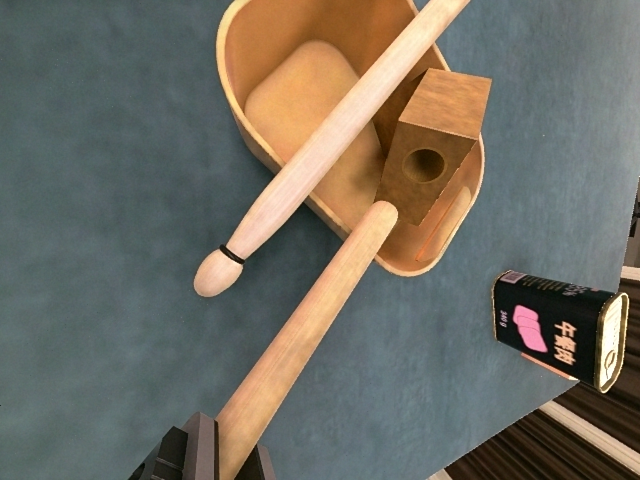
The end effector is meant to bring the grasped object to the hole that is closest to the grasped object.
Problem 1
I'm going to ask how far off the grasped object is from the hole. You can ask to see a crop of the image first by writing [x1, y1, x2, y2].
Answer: [330, 120, 510, 300]
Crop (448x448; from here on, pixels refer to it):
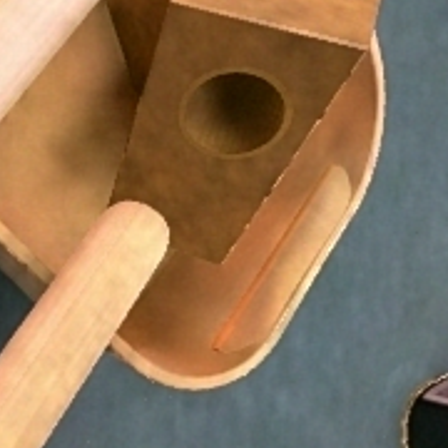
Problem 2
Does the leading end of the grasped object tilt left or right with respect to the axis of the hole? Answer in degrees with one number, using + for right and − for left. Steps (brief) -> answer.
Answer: Leading end at (140, 222)
30 mm back along its center line: (72, 322)
If it were straight, that would be at (89, 332)
The difference has a component of 19.5 px left
At about 5.34 px/mm, that's 19.5 / 5.34 = 3.7 mm
Its rear end leans asin(3.7 / 30) = 7° that way, so its leading end points right
Answer: +7
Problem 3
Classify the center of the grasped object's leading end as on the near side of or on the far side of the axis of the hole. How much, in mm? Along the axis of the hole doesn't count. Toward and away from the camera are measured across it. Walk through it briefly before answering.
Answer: Leading end at (140, 222), hole at (231, 116)
Gap along the axis ≈ 13.0 mm
Pushed straight in, it lands at (158, 182)
Its miss has a component of 85.3 px to the far side
Scale that way ≈ 3.99 px/mm
Offset = 85.3 / 3.99 = 21.4 mm
Answer: Far side, 21.4 mm
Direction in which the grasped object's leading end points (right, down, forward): [0.57, -0.70, 0.42]
